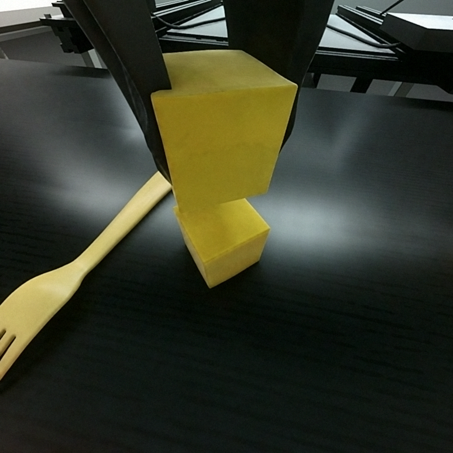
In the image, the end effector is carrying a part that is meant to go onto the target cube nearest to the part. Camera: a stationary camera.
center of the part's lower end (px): [211, 176]
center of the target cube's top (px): [220, 216]
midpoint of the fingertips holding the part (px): [216, 161]
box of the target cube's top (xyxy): [171, 182, 272, 263]
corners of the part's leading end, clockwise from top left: [162, 160], [234, 148], [267, 193], [178, 215]
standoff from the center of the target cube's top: 16.9 mm
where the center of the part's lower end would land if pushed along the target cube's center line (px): [212, 204]
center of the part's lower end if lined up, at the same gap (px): [219, 188]
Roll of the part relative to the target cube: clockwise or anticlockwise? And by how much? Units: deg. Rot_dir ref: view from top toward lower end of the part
10° clockwise
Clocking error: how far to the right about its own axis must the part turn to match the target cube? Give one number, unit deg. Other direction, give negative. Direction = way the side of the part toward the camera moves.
10
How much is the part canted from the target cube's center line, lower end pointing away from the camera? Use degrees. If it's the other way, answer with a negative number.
-1
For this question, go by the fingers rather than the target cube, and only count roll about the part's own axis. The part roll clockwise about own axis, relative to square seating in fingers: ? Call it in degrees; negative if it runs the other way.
9
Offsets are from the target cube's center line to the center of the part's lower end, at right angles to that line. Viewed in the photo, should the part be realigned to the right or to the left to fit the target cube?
Right
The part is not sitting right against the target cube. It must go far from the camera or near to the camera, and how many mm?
Near to the camera, by 7.8 mm.
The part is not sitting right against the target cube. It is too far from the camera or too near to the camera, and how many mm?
Too far from the camera, by 7.8 mm.
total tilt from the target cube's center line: 1°
